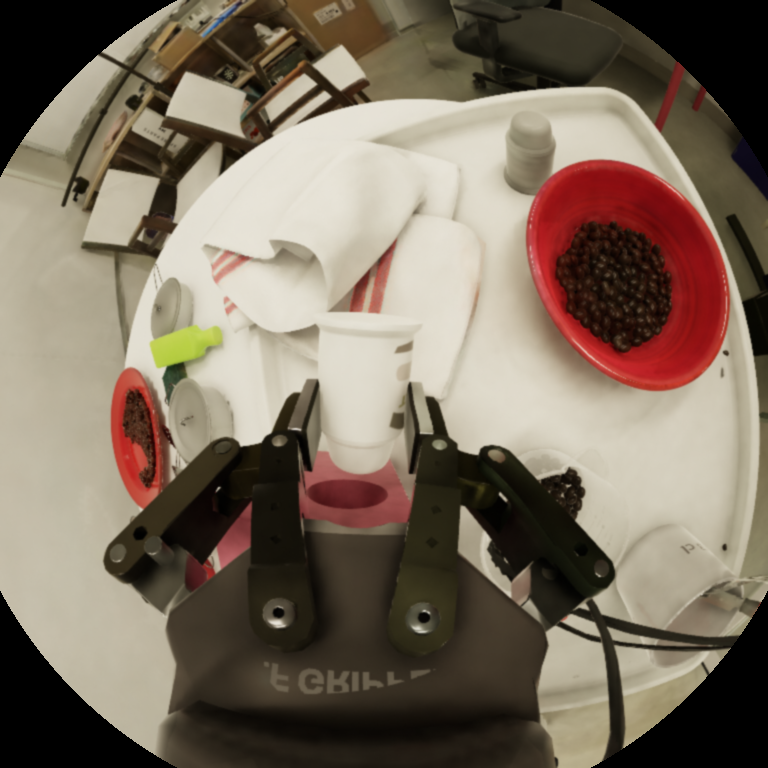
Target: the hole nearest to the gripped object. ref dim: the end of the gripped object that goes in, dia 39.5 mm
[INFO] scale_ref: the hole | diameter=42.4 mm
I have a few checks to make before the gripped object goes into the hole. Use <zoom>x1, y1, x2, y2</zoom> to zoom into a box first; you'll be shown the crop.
<zoom>250, 280, 520, 550</zoom>
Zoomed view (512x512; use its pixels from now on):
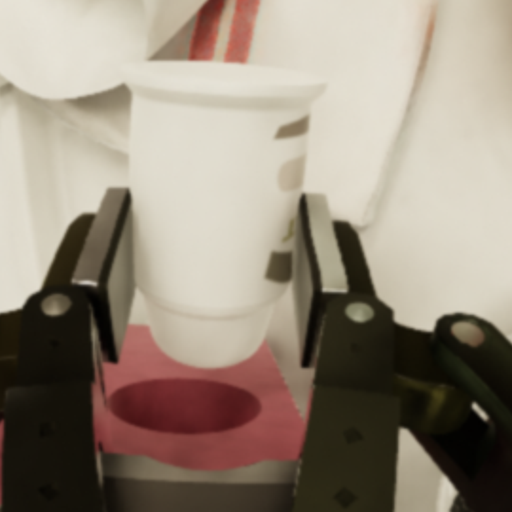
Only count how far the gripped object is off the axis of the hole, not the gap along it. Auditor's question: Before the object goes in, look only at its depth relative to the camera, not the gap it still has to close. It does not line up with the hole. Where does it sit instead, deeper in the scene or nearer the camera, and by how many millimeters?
Nearer the camera, 3.9 mm
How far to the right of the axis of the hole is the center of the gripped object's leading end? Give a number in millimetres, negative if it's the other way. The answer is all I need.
+5.7
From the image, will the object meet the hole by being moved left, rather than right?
Yes
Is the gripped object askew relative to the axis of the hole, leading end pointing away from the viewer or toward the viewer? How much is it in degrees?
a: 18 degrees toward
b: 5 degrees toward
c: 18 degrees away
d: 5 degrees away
c
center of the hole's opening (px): [184, 402]
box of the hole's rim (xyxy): [107, 378, 260, 434]
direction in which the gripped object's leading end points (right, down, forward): [-0.08, 0.95, 0.31]
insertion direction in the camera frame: [-0.04, 1.00, 0.01]
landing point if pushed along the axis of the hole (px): [205, 408]
